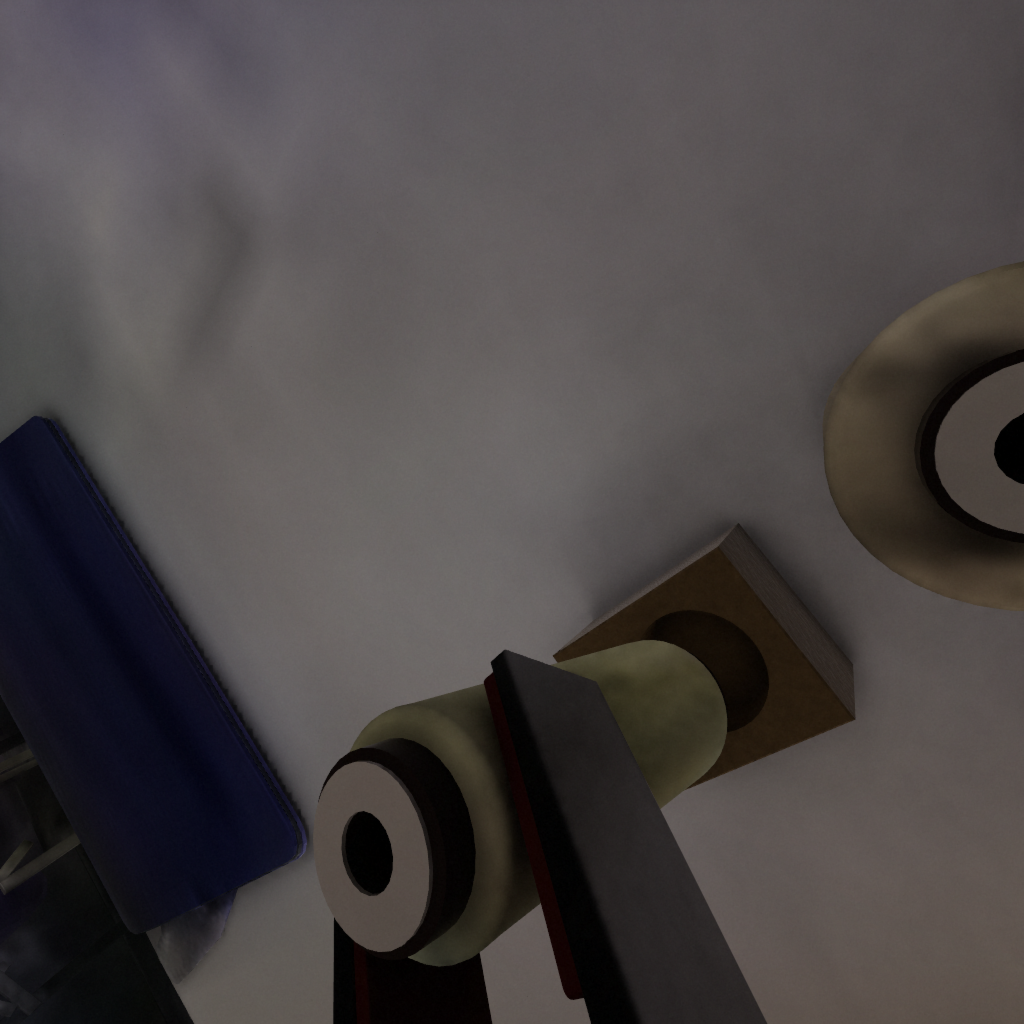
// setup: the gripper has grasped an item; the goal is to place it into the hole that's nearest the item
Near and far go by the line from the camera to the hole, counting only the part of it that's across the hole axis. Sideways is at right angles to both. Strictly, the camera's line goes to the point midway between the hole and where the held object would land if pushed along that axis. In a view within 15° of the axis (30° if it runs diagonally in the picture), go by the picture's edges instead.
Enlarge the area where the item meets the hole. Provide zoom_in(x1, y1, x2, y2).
zoom_in(190, 404, 810, 1024)
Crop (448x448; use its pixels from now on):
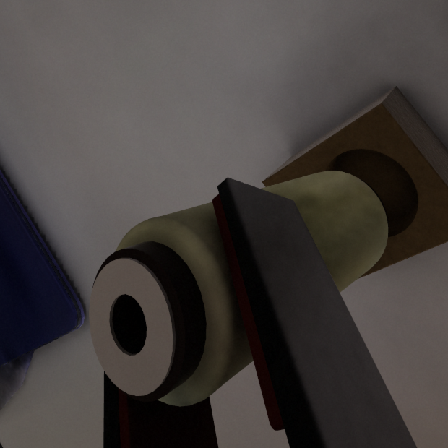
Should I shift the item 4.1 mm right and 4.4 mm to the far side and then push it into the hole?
Not yet. That move goes the wrong way. Tilt the item's rear end 11° right and 12° to the far side, pivoting on its leading end. Shift the item 4.1 mm right and 4.4 mm to the near side. Then slide it straight in.
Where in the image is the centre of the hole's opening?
(367, 193)
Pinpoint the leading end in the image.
(342, 218)
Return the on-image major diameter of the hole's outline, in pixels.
101 px
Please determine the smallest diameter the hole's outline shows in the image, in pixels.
82 px
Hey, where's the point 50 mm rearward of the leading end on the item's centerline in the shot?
(290, 243)
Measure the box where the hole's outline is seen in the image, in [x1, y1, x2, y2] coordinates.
[322, 149, 418, 237]
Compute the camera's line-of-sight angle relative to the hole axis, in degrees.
27°
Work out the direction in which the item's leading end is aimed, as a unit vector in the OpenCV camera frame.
[0.57, 0.12, 0.81]
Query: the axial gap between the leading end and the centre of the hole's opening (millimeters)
23.8 mm
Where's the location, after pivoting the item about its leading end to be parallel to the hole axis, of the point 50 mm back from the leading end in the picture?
(301, 288)
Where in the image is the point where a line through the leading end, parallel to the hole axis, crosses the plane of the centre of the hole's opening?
(355, 196)
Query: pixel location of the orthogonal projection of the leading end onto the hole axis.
(355, 216)
